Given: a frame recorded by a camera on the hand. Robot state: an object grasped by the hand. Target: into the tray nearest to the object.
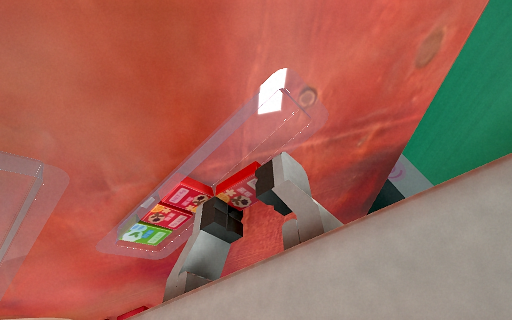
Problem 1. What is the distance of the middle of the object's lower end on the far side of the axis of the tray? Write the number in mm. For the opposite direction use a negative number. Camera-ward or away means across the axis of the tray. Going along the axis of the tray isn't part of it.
-8.8
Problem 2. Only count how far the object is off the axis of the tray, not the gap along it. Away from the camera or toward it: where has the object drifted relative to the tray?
Toward it
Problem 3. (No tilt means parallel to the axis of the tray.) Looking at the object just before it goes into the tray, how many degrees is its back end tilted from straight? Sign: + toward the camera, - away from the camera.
+5°
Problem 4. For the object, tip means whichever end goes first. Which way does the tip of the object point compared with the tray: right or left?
Right
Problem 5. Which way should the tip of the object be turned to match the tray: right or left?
Left
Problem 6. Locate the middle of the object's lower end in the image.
[246, 181]
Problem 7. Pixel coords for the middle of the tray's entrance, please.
[208, 185]
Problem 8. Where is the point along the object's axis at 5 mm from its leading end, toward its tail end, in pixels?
[247, 190]
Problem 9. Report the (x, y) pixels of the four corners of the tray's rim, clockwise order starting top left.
[113, 245], [281, 87], [313, 120], [158, 252]
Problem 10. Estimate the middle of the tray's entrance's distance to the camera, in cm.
14.3 cm
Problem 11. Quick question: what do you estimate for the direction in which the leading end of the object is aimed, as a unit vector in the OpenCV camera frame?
[-0.02, -0.70, 0.72]
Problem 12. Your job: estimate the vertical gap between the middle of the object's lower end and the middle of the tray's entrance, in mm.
12.8 mm
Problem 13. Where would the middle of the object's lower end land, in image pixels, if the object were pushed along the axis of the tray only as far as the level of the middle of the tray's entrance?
[238, 162]
